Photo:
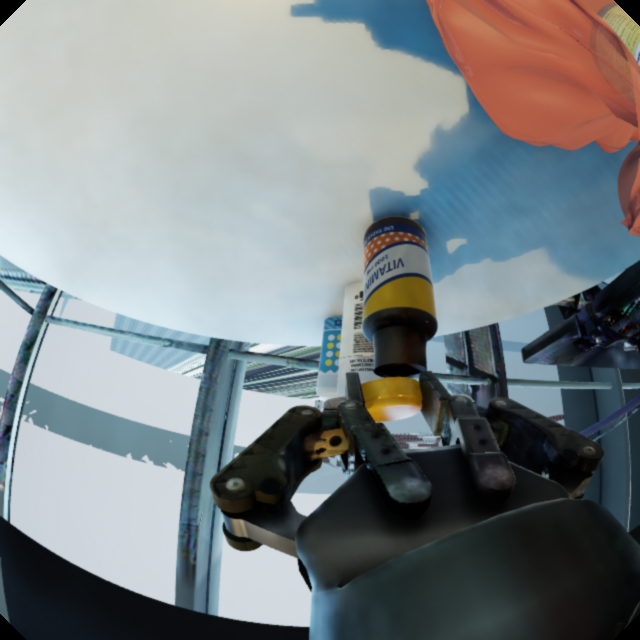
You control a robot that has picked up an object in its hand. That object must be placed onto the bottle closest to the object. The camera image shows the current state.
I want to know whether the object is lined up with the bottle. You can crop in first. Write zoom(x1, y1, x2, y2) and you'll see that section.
zoom(300, 340, 450, 490)
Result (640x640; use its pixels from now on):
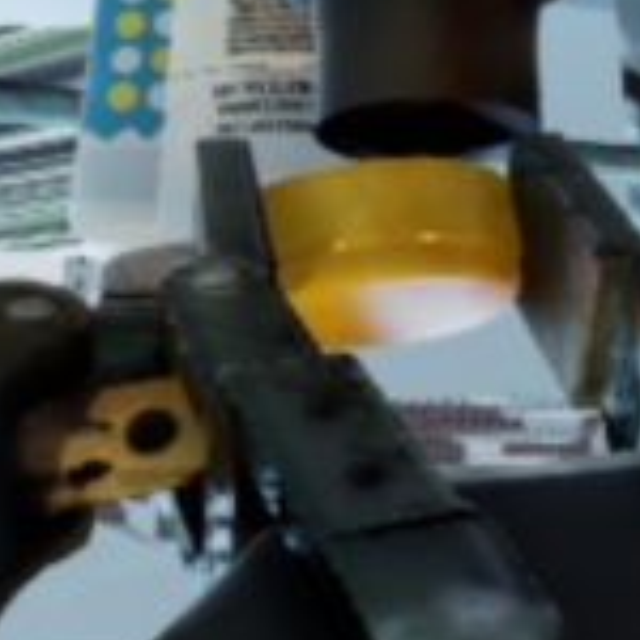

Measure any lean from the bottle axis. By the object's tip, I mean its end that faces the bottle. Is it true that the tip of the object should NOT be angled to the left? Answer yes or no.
yes

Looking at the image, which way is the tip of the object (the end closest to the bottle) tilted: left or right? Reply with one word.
left

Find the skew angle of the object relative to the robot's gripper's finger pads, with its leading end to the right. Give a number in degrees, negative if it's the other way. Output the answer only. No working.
-2

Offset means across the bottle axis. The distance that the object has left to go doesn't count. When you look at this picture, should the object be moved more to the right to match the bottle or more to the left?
right

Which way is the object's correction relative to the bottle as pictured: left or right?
Right

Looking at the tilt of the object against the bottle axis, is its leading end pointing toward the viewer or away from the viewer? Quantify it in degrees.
5° away

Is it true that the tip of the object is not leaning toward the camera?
Yes
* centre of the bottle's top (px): (427, 135)
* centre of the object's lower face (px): (370, 211)
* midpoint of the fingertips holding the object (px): (374, 201)
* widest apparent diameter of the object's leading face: 288 px
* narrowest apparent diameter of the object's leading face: 92 px
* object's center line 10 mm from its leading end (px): (377, 280)
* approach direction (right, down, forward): [0.10, -0.89, 0.44]
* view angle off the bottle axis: 73°
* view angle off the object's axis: 71°
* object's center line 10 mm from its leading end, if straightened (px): (367, 282)
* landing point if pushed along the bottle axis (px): (372, 145)
